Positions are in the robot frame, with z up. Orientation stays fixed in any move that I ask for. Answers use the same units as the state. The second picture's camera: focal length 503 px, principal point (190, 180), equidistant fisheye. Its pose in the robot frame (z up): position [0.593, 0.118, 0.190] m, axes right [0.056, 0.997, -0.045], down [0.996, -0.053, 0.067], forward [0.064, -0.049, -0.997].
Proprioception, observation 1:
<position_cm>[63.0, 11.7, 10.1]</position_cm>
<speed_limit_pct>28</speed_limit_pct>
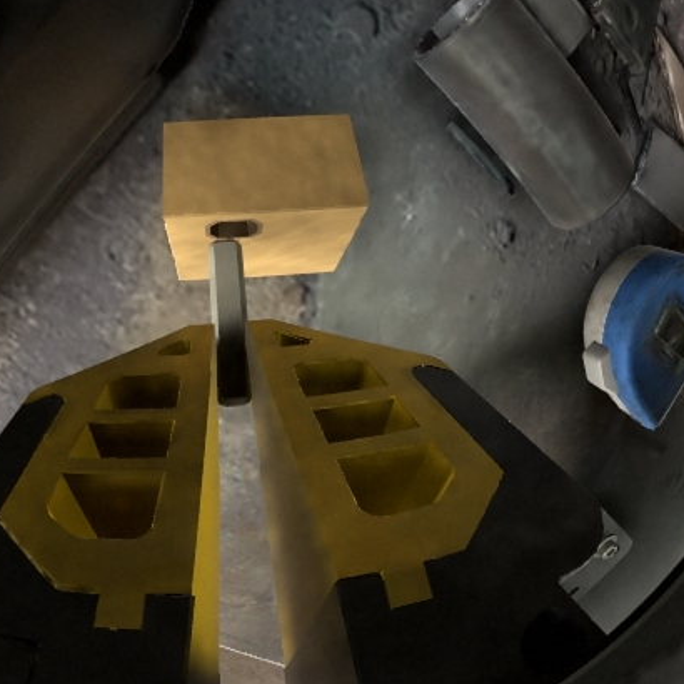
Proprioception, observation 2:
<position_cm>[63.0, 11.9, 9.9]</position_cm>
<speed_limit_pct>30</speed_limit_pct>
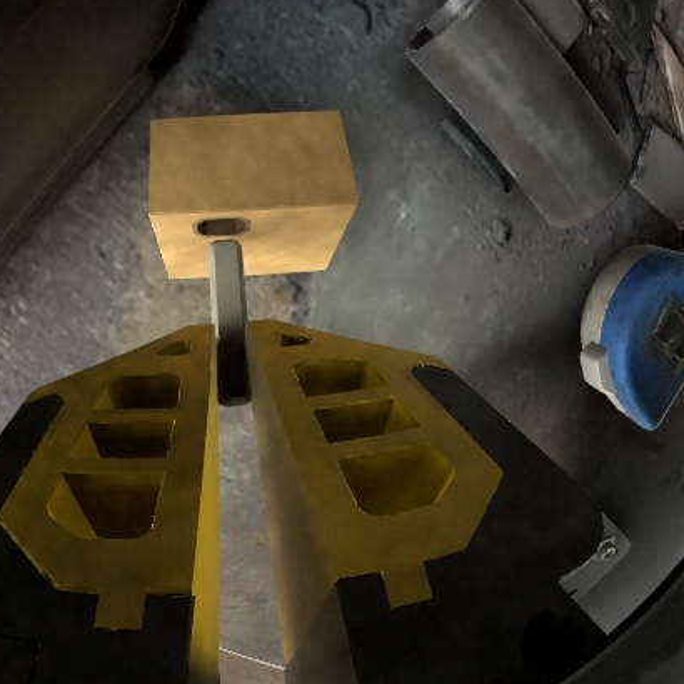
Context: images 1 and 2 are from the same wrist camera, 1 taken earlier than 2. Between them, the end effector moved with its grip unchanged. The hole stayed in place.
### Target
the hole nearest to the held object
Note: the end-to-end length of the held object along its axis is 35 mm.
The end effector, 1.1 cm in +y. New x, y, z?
[63.0, 13.0, 9.9]
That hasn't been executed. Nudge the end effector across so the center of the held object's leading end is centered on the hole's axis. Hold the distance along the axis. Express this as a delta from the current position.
[-0.1, 0.0, 0.2]
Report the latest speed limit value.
30%
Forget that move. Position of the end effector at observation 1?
[63.0, 11.7, 10.1]
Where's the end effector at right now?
[63.0, 11.9, 9.9]
